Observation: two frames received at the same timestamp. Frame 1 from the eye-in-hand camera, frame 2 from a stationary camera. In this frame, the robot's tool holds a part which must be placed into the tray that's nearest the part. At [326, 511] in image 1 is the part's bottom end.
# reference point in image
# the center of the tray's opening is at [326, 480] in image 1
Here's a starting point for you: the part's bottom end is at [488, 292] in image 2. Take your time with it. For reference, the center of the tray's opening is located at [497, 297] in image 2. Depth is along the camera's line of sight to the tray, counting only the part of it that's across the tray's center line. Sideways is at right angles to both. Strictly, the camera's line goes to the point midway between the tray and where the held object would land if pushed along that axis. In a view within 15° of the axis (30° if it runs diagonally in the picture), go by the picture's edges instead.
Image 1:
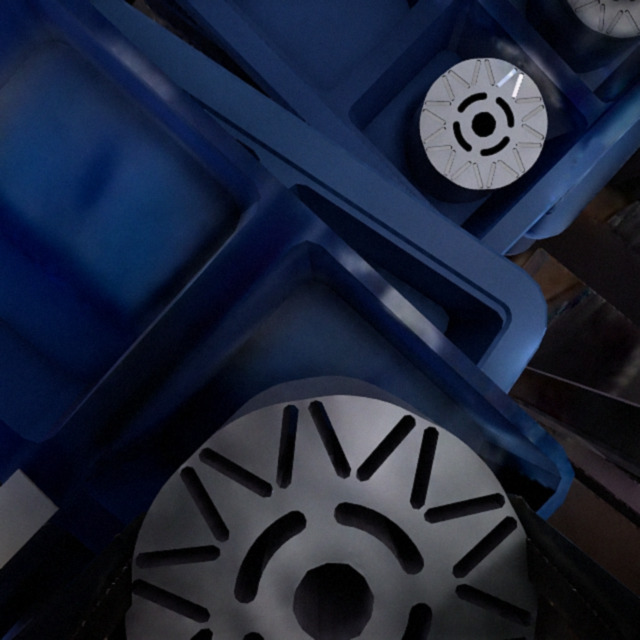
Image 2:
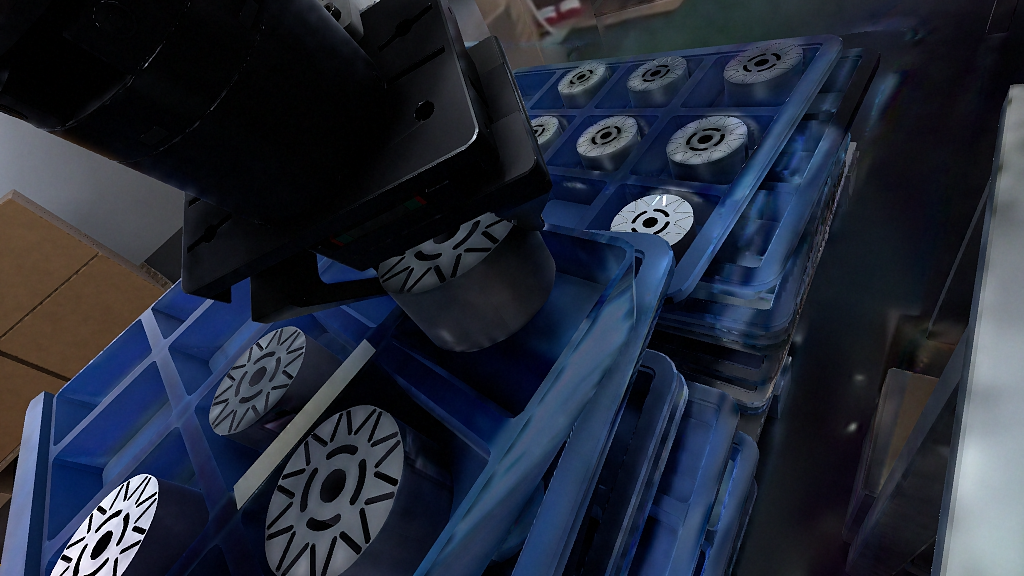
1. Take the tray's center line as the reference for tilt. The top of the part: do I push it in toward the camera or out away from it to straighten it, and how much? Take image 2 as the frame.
In toward the camera, 5 degrees

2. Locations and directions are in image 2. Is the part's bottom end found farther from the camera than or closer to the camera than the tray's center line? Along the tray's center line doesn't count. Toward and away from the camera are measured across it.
Closer

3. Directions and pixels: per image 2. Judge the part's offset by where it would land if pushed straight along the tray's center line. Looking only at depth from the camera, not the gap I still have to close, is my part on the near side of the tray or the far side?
It's on the near side.

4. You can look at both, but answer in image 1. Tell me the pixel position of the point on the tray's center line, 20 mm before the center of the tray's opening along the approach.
[329, 514]

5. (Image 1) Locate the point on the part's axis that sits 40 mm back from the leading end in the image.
[333, 601]

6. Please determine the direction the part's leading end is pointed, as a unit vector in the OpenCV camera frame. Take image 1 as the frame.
[-0.02, 0.04, 1.00]

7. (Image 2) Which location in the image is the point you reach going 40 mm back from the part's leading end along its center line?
[447, 234]

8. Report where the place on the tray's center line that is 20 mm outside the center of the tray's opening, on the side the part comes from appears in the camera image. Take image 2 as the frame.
[479, 274]

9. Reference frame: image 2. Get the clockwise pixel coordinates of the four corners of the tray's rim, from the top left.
[487, 217], [632, 248], [514, 424], [385, 338]

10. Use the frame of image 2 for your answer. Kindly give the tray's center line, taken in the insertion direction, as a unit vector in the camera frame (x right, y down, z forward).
[0.43, 0.60, 0.67]

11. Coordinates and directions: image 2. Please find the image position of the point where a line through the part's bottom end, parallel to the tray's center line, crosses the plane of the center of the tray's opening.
[497, 303]

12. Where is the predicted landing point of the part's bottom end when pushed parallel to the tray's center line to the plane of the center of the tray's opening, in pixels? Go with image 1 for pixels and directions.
[325, 494]
